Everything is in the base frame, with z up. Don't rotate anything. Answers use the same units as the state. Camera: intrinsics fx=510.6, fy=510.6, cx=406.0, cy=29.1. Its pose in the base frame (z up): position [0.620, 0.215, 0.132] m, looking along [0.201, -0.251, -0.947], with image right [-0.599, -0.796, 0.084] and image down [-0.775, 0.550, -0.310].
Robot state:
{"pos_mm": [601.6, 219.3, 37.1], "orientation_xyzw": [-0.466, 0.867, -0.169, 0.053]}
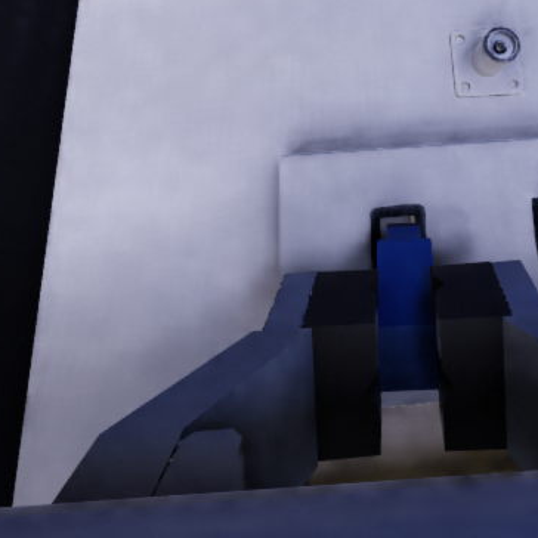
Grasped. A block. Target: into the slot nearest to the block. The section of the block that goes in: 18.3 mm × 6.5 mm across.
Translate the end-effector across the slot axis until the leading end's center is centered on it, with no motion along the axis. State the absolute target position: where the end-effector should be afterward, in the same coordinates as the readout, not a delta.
[601.6, 219.6, 37.1]
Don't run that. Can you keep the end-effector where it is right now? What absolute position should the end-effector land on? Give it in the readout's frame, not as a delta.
[601.6, 219.3, 37.1]
